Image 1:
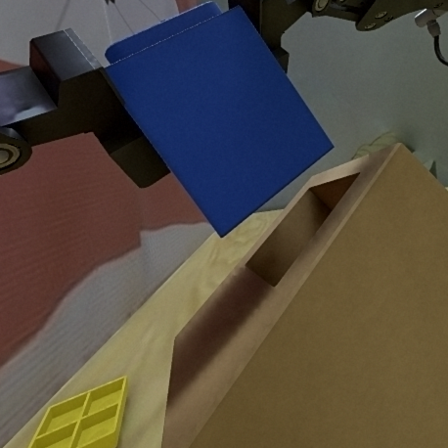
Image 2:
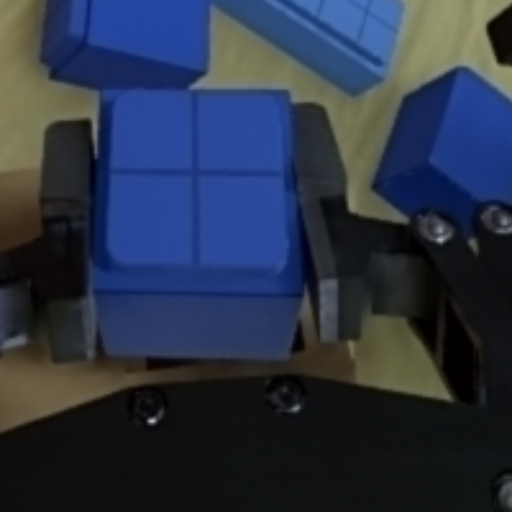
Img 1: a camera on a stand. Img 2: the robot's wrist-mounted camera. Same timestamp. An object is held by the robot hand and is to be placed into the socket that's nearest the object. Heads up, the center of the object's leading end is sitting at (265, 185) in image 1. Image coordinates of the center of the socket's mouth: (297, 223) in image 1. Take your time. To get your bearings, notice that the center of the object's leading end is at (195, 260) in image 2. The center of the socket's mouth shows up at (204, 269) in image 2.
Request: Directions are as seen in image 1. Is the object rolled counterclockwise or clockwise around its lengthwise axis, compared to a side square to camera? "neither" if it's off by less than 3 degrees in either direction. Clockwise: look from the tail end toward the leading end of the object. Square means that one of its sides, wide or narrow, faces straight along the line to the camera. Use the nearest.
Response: Counterclockwise
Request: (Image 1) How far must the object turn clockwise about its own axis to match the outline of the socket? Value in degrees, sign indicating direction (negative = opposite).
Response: -5.7
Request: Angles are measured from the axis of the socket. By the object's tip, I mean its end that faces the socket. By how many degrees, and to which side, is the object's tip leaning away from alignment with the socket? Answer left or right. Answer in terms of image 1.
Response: 9.3 degrees, left
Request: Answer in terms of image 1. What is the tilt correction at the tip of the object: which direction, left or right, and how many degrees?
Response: Right, 9.3°
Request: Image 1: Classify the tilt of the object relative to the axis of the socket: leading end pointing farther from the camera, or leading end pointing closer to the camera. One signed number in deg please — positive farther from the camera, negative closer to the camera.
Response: 5.2
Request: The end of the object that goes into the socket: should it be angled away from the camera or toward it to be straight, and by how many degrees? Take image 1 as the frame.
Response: Toward the camera, 5.2°
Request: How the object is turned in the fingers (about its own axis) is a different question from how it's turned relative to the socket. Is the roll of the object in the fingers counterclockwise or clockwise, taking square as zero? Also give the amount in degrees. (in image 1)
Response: Clockwise, 5.2 degrees
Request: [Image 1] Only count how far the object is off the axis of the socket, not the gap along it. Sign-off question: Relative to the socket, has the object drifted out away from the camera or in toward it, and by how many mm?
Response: In toward the camera, 4.2 mm
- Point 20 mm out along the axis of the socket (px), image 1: (247, 172)
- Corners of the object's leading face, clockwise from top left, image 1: (210, 216), (289, 155), (335, 146), (221, 239)
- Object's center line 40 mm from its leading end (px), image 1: (175, 58)
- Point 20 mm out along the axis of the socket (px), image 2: (189, 223)
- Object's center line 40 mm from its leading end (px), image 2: (195, 180)
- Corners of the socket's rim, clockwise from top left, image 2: (117, 198), (276, 175), (305, 351), (124, 374)
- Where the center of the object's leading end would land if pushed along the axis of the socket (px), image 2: (206, 292)
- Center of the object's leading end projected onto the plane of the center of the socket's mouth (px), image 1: (302, 223)
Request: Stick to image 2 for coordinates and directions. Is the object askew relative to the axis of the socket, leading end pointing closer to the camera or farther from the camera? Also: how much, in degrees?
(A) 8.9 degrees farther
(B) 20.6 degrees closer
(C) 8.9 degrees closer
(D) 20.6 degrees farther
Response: A
